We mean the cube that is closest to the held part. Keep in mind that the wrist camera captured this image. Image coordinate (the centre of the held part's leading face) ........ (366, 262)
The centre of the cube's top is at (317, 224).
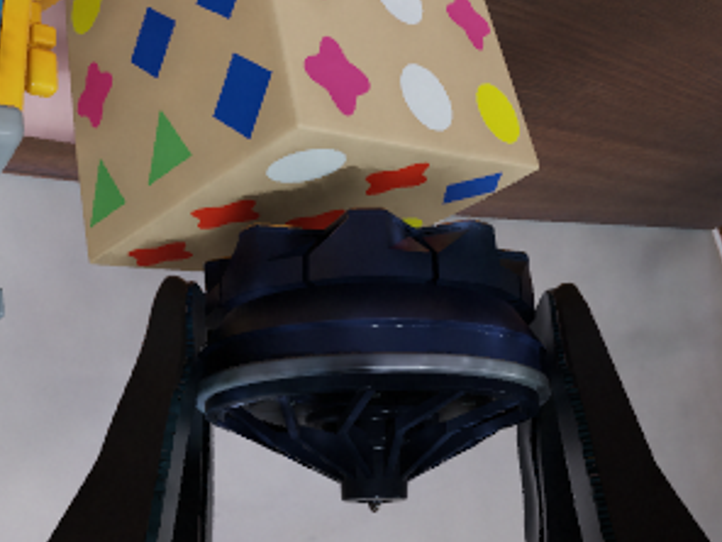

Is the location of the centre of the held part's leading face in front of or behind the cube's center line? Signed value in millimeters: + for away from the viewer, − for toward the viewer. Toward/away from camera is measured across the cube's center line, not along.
-7
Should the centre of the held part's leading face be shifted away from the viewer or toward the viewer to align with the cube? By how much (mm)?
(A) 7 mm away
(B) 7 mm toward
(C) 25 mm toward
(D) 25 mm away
A
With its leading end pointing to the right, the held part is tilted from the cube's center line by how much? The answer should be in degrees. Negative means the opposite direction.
11
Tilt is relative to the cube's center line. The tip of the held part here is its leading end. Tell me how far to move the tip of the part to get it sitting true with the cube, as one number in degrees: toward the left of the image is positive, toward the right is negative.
11°
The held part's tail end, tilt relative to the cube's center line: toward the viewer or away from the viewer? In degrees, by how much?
6 degrees toward
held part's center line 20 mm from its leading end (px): (369, 389)
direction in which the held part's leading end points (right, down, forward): [-0.02, -0.85, 0.52]
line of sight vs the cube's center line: 73 degrees
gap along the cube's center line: 10 mm
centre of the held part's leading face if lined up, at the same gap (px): (329, 282)
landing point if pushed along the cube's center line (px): (352, 202)
